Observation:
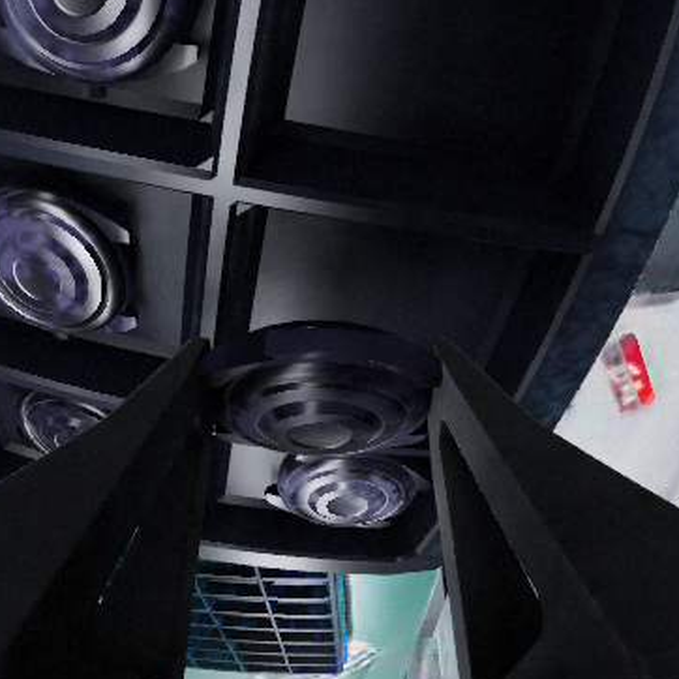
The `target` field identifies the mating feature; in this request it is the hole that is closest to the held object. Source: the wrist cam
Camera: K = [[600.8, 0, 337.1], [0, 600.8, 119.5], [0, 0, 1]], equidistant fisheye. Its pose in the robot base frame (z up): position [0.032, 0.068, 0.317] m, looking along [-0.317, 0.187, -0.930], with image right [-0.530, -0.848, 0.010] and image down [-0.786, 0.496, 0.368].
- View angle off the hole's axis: 44°

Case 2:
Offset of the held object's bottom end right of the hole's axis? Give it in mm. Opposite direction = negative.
-13

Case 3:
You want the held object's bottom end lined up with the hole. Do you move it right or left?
Right

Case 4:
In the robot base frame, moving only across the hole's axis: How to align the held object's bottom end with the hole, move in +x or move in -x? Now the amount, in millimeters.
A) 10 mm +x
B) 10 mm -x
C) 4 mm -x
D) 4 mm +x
B
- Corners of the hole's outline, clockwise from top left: [232, 201], [591, 254], [489, 451], [207, 422]

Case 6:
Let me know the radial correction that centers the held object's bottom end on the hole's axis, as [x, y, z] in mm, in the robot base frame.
[-10.2, -8.6, 0.0]

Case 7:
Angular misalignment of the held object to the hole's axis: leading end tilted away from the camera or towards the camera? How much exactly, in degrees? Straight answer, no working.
15° towards

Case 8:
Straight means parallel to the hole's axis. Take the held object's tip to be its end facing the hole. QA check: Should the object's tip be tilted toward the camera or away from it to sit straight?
The tip should be tilted 15° away from the camera.
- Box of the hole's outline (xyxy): [207, 201, 591, 451]
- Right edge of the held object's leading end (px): [428, 369]

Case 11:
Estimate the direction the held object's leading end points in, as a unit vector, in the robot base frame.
[0.22, -0.13, -0.97]
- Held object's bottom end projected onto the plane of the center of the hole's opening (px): [321, 341]
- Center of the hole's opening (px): [385, 355]
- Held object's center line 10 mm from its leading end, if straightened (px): [320, 415]
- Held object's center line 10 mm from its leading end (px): [320, 422]
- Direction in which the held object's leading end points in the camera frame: [-0.01, -0.59, 0.80]
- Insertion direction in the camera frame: [-0.01, -0.37, 0.93]

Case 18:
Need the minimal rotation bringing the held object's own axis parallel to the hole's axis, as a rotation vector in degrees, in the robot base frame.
[8, 13, 0]

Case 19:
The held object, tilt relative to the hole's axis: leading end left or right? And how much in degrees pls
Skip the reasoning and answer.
1° right
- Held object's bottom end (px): [320, 375]

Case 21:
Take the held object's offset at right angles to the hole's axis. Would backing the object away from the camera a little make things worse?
No
